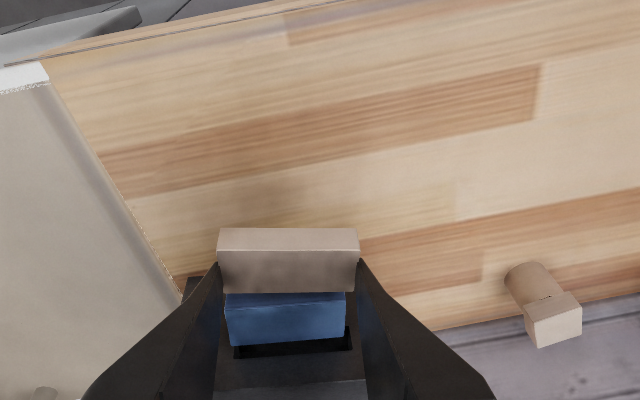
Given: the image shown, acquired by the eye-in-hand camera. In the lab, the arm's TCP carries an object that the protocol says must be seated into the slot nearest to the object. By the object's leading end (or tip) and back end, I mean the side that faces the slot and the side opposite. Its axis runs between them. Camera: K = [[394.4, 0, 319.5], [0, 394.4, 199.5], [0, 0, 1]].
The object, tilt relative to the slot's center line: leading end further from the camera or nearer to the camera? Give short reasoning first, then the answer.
If it were straight, the object would be seen about 43° from end-on
It's seen about 38° from end-on
Its back end leans 43 - 38 = 5° nearer to the camera, so its leading end points further from the camera
Answer: further
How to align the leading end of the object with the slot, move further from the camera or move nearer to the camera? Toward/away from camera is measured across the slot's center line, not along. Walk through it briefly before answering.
Leading end at (289, 281), slot at (293, 341)
Gap along the axis ≈ 41.4 mm
Pushed straight in, it lands at (293, 336)
Its miss has a component of 5.4 px further from the camera
Scale that way ≈ 1.64 px/mm
Offset = 5.4 / 1.64 = 3.3 mm
Answer: nearer
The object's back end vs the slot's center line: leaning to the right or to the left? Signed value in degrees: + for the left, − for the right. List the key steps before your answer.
Leading end at (289, 281)
20 mm back along its center line: (289, 252)
If it were straight, that would be at (286, 249)
The difference has a component of 2.2 px to the right
At about 2.31 px/mm, that's 2.2 / 2.31 = 1.0 mm
Its back end leans asin(1.0 / 20) = 3° that way, so its leading end points to the left
Answer: -3
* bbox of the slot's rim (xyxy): [232, 325, 353, 359]
